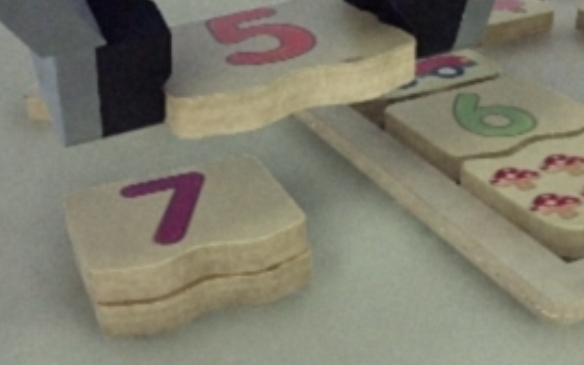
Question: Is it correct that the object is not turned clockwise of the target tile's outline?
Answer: Yes

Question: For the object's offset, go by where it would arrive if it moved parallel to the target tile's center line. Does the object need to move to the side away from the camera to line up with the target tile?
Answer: Yes

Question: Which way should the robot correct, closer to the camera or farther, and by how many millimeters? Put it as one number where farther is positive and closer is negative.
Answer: +7.2 mm

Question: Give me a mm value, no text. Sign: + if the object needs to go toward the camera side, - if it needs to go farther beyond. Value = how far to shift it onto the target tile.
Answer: -7.2

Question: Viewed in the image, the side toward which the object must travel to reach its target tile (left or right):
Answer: Left

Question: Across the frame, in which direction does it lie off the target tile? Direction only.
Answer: right
